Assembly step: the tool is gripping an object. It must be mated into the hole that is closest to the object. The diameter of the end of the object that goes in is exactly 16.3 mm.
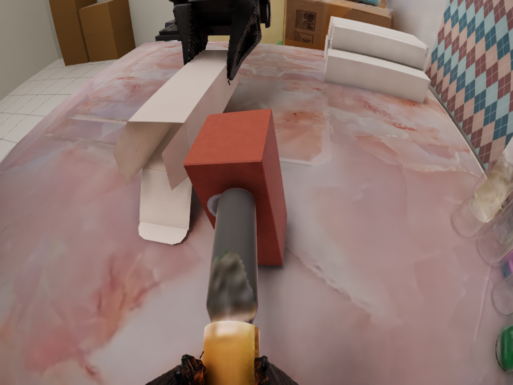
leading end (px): (236, 201)
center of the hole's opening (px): (229, 209)
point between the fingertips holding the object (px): (229, 379)
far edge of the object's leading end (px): (233, 214)
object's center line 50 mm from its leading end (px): (231, 305)
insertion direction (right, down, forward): [0.14, -0.73, 0.67]
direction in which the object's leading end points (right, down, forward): [-0.02, -0.63, 0.78]
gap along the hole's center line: 3 mm
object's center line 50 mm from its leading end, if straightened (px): (211, 311)
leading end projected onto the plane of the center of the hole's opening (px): (238, 197)

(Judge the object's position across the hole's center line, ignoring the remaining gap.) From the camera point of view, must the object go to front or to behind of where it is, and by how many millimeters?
To behind, 10 mm

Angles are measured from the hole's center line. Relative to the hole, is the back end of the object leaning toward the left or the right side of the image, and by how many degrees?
Toward the right side, 7 degrees

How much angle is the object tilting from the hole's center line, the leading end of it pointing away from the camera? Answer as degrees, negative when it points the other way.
10

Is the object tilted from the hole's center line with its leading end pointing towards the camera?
no
